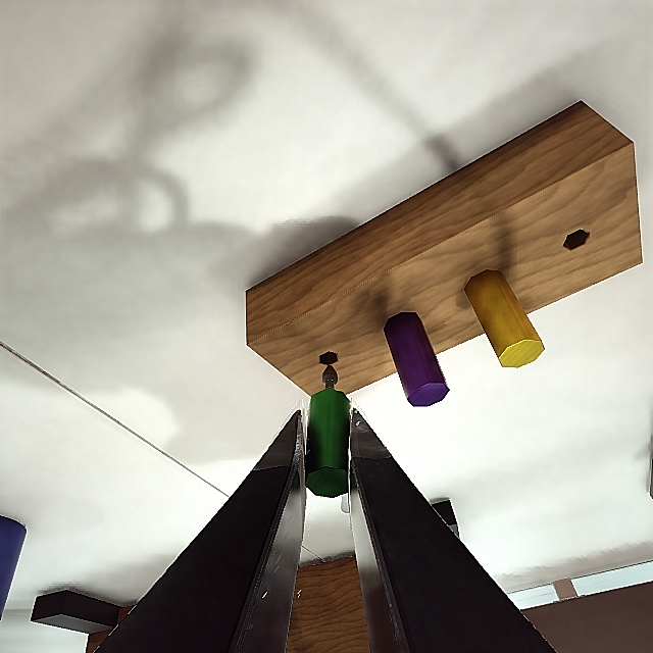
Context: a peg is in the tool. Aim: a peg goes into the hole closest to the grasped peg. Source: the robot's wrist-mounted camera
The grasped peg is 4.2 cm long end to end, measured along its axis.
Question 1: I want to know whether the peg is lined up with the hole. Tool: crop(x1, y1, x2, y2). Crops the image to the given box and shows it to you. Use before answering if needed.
crop(210, 290, 390, 470)
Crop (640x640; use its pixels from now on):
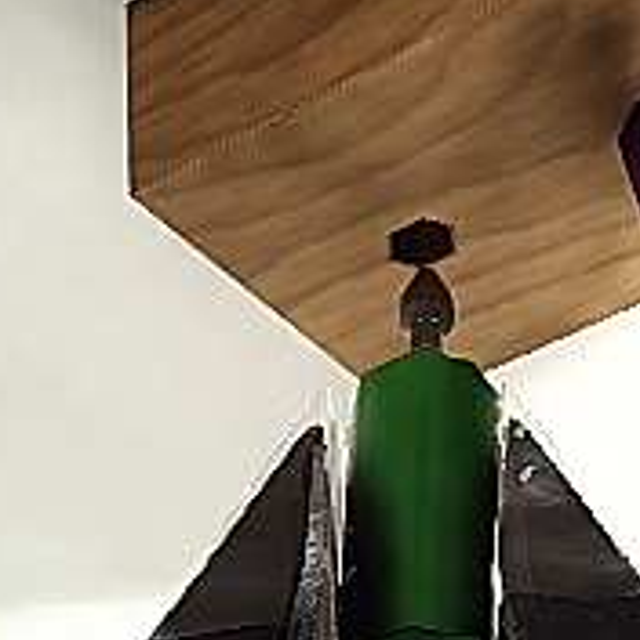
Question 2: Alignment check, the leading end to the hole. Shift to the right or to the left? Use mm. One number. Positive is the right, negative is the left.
0.1
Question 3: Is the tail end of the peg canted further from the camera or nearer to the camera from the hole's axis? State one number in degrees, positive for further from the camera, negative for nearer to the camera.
-14
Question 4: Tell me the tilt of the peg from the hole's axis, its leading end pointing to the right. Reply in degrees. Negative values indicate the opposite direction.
6
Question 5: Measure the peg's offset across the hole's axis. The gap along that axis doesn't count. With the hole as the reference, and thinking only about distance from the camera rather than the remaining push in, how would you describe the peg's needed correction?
Further from the camera
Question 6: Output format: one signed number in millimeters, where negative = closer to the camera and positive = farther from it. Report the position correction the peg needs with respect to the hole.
3.9
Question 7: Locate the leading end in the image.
[426, 273]
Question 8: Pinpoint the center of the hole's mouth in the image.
[422, 245]
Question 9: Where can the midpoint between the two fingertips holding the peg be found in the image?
[426, 444]
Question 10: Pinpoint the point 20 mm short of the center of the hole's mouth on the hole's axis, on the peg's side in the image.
[455, 435]
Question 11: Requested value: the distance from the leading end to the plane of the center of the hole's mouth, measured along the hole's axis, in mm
6.1 mm
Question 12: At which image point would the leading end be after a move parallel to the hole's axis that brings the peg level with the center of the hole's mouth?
[417, 218]
